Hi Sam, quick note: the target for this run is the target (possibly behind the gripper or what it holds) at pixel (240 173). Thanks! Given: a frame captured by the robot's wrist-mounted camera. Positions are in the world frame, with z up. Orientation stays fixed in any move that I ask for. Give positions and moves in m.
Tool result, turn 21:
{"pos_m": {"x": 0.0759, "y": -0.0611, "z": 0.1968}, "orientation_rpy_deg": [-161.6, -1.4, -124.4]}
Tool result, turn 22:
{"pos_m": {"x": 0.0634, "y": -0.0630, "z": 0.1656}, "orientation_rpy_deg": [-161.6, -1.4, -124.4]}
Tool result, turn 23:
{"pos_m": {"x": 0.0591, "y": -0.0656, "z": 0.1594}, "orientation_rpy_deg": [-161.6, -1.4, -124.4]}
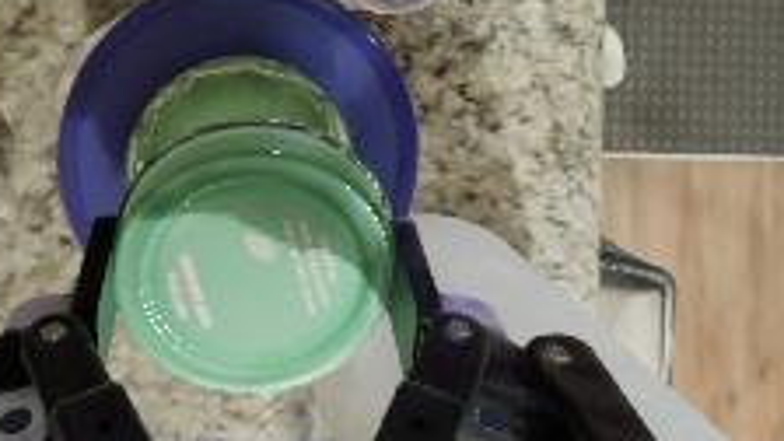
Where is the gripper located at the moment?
{"x": 0.0591, "y": -0.0656, "z": 0.1594}
